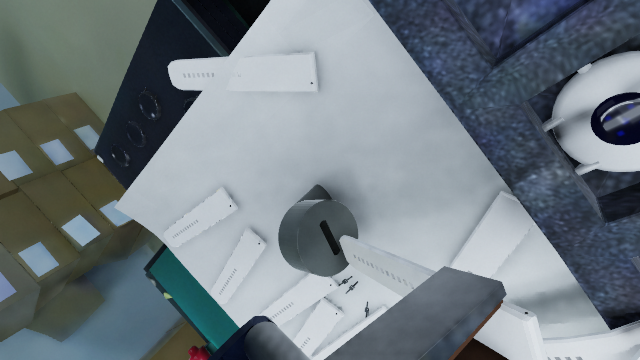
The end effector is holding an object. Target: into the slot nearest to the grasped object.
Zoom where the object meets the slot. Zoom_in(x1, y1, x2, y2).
zoom_in(300, 170, 490, 360)
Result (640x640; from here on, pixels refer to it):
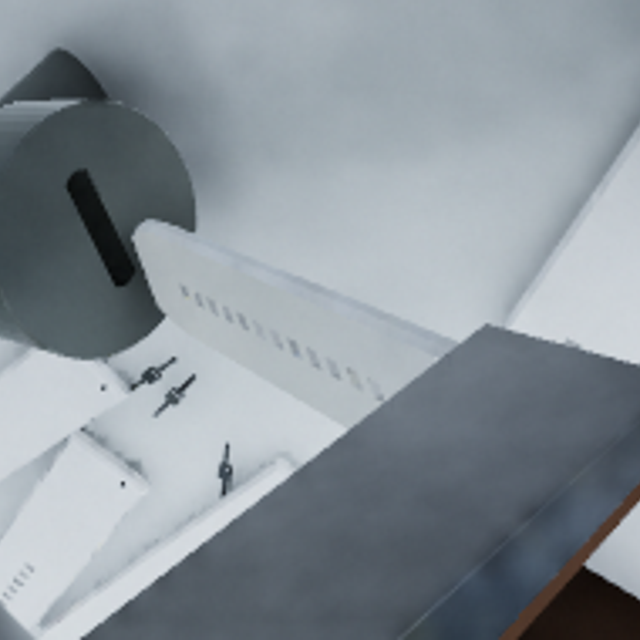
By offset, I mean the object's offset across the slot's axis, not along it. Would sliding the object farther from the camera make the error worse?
Yes
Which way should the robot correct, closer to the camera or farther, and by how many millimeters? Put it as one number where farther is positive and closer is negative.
-9.5 mm
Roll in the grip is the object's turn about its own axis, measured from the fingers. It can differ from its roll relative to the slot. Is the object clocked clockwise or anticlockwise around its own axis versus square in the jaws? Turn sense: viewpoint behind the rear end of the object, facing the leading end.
clockwise
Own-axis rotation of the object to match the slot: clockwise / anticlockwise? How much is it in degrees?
anticlockwise, 5°
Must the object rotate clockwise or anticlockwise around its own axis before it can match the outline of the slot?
anticlockwise
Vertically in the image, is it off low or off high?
Low
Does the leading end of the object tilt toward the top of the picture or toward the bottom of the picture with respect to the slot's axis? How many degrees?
up, 8°
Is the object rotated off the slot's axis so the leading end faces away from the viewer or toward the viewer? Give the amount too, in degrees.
away, 11°
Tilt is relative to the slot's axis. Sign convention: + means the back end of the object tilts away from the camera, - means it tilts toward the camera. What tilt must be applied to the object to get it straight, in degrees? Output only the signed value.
+11
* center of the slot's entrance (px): (101, 228)
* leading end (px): (147, 263)
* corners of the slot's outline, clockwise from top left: (63, 181), (84, 164), (137, 275), (117, 292)
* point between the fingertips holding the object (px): (613, 511)
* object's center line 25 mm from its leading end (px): (219, 300)
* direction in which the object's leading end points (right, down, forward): [-0.38, -0.05, 0.92]
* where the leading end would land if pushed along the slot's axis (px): (140, 262)
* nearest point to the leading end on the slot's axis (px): (107, 229)
